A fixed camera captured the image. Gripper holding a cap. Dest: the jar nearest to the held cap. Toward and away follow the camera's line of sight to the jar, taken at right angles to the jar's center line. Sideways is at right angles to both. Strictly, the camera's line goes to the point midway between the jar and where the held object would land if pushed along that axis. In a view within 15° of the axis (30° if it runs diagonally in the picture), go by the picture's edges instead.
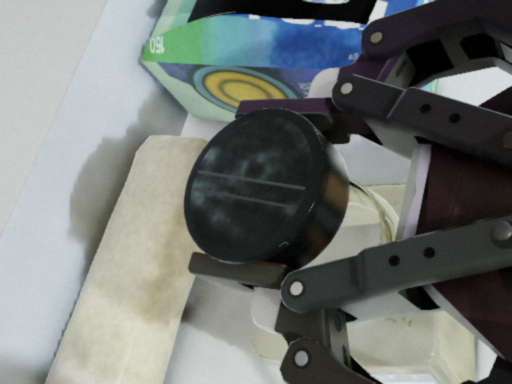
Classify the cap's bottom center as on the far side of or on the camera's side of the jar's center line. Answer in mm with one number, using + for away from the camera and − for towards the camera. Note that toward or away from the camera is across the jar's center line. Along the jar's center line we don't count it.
14
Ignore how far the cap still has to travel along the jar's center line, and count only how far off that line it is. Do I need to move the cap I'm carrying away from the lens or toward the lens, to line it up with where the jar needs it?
I need to move it toward the lens.
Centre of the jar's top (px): x=314, y=234
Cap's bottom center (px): x=278, y=202
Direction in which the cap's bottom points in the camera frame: [0.54, 0.39, 0.75]
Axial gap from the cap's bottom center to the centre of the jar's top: 9 mm
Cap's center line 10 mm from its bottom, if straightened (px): x=267, y=190
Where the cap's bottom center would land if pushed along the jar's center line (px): x=287, y=212
